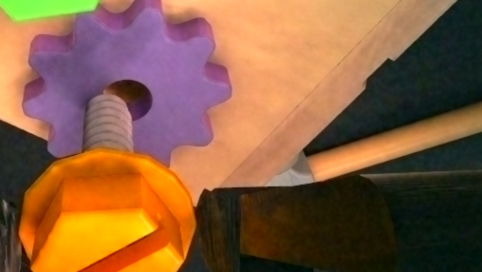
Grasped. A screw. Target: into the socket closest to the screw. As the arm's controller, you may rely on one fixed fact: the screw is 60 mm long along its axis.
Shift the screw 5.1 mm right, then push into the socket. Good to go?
No. Tilt the screw's tail end 10 deg farther from the camera, pivoting on its leading end. Then make that move, and slide it straight in.
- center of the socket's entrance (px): (126, 101)
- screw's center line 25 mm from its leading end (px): (105, 163)
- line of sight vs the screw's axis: 27 deg
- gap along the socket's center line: 4.3 mm
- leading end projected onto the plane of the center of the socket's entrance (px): (106, 101)
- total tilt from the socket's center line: 10 deg
